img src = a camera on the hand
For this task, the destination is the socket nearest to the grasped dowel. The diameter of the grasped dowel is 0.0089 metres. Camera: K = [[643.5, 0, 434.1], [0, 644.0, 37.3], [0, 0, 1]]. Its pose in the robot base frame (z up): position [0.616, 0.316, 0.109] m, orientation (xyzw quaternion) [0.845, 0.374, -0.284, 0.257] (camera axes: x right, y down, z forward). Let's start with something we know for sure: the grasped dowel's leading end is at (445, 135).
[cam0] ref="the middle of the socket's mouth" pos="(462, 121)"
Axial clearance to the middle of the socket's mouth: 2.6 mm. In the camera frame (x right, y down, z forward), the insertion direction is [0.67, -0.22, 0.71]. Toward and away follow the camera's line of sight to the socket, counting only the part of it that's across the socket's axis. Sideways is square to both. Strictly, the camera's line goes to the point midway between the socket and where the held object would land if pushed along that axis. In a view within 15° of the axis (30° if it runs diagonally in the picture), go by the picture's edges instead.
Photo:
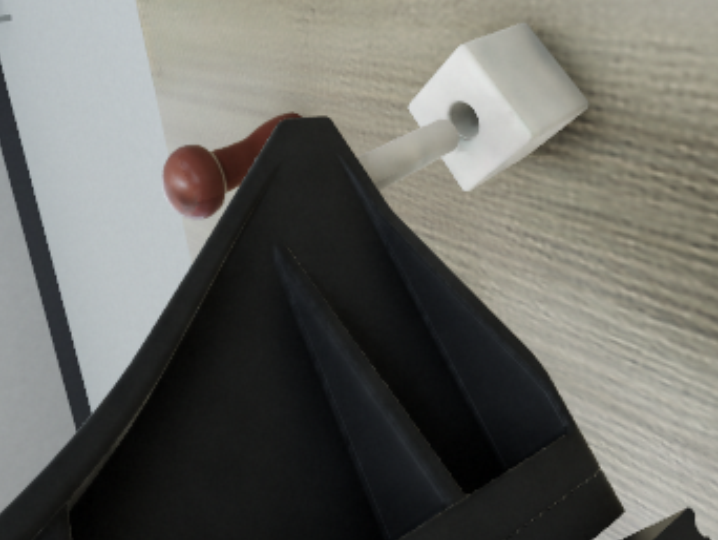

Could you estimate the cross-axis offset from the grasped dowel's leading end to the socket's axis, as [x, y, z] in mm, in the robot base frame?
[-0.1, 5.2, 0.0]
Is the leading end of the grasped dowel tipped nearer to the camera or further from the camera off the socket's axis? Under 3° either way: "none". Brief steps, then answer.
If it were straight, the grasped dowel would be seen about 47° from end-on
It's seen about 42° from end-on
Its tail end leans 47 - 42 = 5° nearer to the camera, so its leading end points further from the camera
Final answer: Further
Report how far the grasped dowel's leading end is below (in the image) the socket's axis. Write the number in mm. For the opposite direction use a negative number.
1.2
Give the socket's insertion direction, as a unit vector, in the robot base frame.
[0.00, 0.00, -1.00]
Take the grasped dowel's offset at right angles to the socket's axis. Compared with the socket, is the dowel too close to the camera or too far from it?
Too far
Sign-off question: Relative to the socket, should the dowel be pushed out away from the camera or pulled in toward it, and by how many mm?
In toward the camera, 5.0 mm
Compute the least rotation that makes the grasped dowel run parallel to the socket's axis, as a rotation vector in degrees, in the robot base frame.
[6, -2, 0]
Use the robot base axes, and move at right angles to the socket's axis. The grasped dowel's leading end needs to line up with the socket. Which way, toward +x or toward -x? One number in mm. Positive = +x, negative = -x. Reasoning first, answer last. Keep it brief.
Move toward the bottom of the picture ≈ -1.2 mm, along [0.98, -0.22, 0.00]
Move further from the camera ≈ -5.0 mm, along [-0.22, -0.98, 0.00]
x: -1.2 × 0.98 + -5.0 × -0.22 = -0.1 mm
Final answer: -0.1
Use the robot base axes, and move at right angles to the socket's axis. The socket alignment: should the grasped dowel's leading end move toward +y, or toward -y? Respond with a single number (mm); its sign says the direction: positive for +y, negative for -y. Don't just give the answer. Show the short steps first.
Move toward the bottom of the picture ≈ -1.2 mm, along [0.98, -0.22, 0.00]
Move further from the camera ≈ -5.0 mm, along [-0.22, -0.98, 0.00]
y: -1.2 × -0.22 + -5.0 × -0.98 = 5.2 mm
Final answer: 5.2
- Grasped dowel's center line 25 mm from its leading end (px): (380, 168)
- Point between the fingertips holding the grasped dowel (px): (292, 137)
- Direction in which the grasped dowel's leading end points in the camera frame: [0.61, -0.18, 0.77]
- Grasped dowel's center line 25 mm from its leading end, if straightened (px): (373, 170)
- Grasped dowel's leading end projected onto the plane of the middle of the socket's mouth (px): (452, 131)
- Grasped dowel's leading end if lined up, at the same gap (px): (455, 124)
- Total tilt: 6°
